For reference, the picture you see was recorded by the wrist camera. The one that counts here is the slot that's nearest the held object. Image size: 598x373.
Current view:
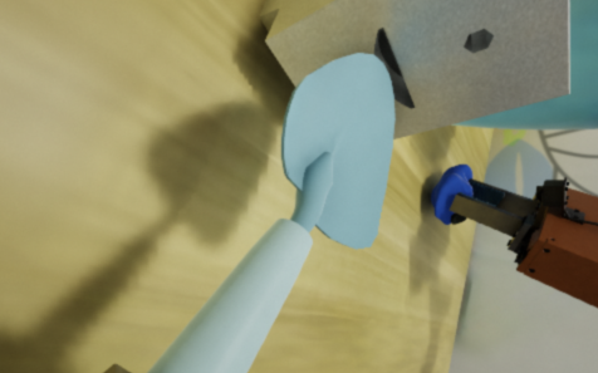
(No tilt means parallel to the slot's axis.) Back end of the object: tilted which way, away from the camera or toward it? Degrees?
Toward the camera, 7°

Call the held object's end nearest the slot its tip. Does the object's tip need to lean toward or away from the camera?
It needs to lean toward the camera.

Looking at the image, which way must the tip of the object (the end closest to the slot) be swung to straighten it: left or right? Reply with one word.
left
